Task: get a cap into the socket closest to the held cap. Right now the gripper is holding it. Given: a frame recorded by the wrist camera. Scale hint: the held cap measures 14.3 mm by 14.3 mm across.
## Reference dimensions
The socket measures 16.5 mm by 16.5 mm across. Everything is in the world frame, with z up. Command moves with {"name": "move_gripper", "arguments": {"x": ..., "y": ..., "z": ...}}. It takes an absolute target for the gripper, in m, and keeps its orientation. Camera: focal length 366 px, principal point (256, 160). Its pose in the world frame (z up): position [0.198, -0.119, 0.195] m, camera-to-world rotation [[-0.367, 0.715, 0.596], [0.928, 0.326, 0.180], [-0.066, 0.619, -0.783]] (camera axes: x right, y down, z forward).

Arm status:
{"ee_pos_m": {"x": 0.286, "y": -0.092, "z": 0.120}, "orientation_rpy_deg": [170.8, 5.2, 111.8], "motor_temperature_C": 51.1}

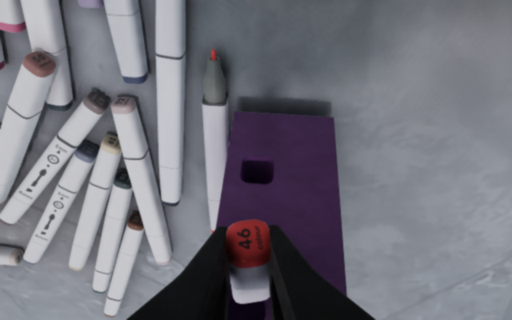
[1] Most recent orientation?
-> [170.8, 5.2, 111.8]
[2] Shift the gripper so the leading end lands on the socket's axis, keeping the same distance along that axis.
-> {"name": "move_gripper", "arguments": {"x": 0.287, "y": -0.094, "z": 0.123}}
